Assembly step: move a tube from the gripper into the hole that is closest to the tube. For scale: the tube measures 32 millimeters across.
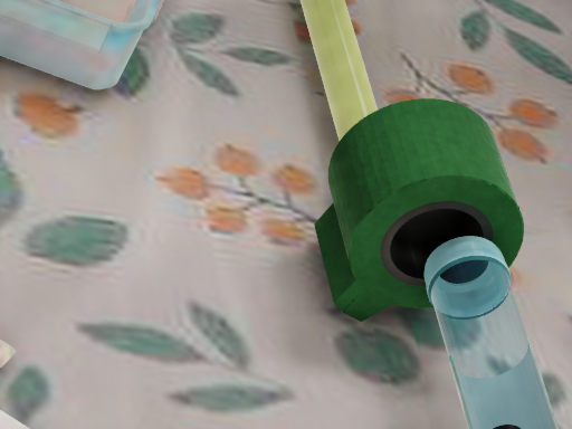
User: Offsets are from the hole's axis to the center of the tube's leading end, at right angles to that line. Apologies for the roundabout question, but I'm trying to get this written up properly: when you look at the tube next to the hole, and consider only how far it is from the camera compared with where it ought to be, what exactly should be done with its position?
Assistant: Move it closer to the camera
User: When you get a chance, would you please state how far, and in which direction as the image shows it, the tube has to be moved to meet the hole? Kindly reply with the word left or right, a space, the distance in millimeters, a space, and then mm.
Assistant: left 7.1 mm
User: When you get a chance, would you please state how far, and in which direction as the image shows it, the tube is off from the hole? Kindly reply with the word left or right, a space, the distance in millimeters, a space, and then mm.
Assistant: right 7.1 mm
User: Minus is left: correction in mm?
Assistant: -7.1 mm
